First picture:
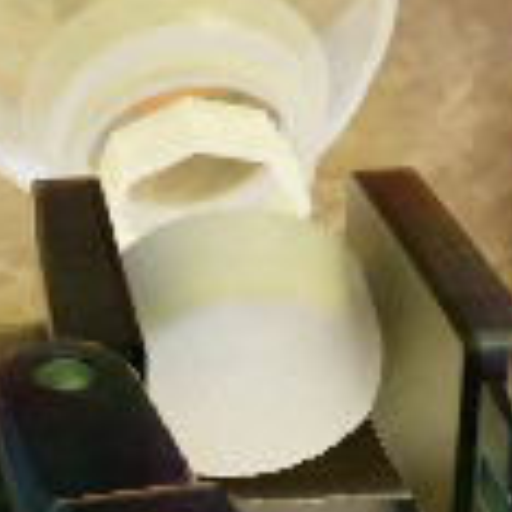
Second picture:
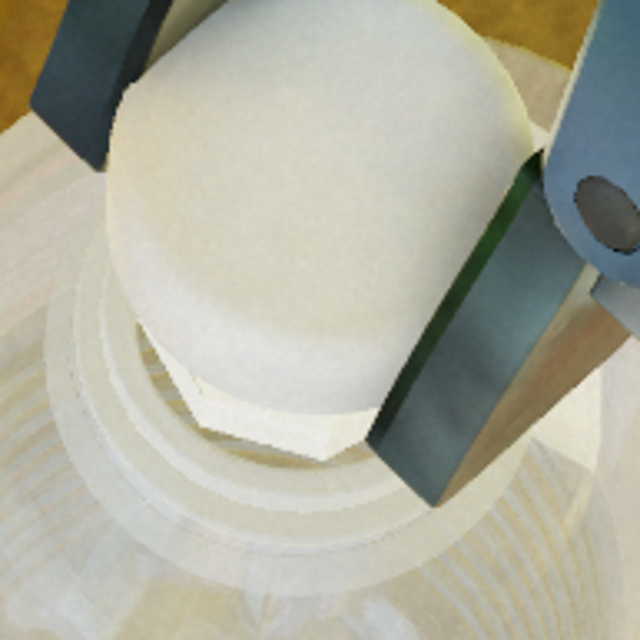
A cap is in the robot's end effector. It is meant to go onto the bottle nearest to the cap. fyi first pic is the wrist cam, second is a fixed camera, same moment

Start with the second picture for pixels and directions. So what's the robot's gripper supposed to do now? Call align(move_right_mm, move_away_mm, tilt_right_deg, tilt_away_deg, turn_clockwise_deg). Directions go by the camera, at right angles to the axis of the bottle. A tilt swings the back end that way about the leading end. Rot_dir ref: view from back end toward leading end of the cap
align(-0.1, -0.1, 2, 0, 0)
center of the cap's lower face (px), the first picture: (225, 308)
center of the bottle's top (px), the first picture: (204, 222)
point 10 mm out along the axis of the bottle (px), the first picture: (220, 288)
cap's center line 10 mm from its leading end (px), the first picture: (241, 385)
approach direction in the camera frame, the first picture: [-0.04, -0.58, 0.81]
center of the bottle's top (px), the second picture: (307, 270)
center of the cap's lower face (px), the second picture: (318, 211)
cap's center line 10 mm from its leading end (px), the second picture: (322, 164)
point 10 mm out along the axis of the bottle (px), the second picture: (315, 226)
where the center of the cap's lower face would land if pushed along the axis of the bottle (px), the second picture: (309, 269)
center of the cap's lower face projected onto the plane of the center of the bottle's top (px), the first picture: (204, 221)
